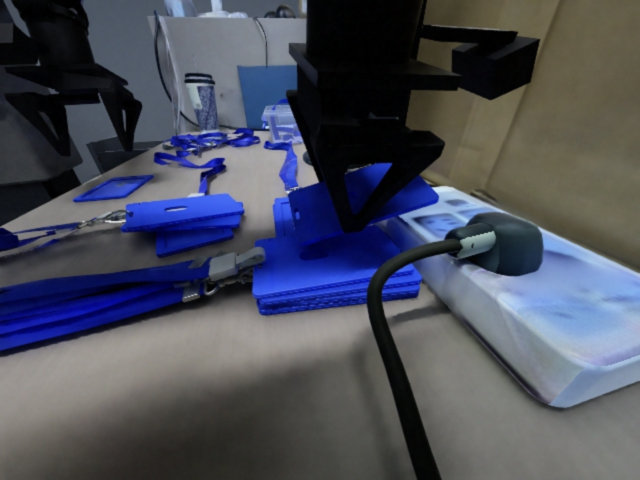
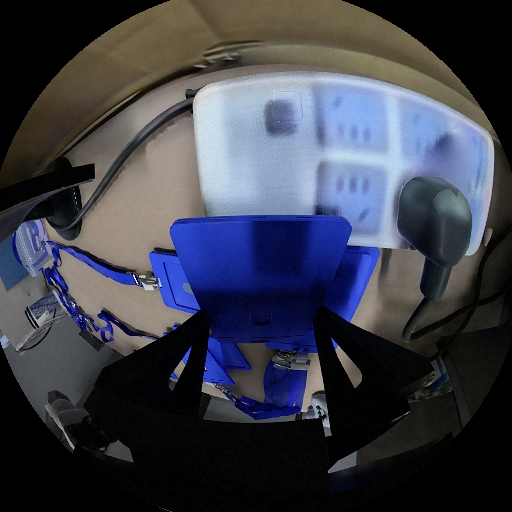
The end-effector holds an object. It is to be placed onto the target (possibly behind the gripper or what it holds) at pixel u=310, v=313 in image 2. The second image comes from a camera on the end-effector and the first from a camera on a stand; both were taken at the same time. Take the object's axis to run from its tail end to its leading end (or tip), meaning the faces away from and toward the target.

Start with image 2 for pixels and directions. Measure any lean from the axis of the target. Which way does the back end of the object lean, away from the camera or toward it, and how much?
Away from the camera, 15 degrees.

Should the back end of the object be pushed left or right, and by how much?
Left, 13°

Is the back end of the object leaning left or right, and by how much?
Right, 13°

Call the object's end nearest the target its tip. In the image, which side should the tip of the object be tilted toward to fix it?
Right

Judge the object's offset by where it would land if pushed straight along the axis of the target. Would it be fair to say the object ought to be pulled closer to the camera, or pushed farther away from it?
pushed

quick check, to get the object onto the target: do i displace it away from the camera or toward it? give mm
away from the camera, 33 mm

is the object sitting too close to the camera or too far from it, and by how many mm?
too close to the camera, 33 mm

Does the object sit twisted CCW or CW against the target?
It sits twisted 2° CW.

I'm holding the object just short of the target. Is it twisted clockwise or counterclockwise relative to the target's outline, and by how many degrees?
Clockwise, 2 degrees.

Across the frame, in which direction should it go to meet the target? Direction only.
right
